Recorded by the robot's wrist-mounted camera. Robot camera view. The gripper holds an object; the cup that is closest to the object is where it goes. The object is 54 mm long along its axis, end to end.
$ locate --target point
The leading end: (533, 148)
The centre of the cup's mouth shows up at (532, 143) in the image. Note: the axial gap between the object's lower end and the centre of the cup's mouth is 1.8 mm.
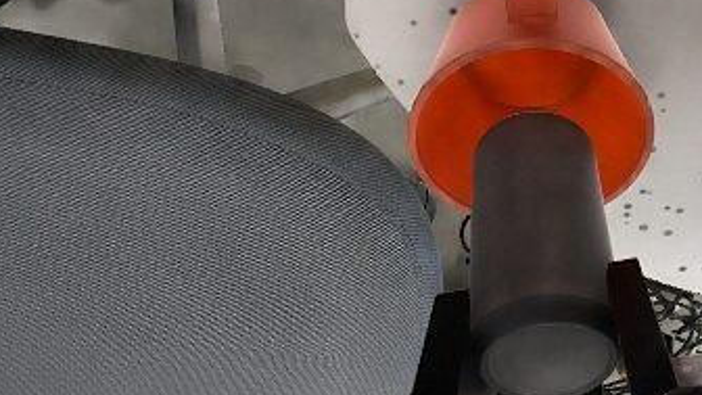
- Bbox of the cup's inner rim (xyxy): [416, 48, 645, 220]
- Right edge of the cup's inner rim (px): (645, 138)
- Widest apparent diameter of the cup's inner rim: 229 px
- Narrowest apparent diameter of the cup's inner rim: 171 px
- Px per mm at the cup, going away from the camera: 3.2
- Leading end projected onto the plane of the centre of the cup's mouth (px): (533, 143)
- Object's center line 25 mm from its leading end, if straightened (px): (536, 232)
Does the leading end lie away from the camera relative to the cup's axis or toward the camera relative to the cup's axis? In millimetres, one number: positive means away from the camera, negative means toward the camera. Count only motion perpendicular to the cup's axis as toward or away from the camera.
+0.1
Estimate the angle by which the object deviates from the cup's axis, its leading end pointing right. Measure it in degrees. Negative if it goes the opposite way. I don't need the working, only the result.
-1
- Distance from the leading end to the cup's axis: 0.3 mm
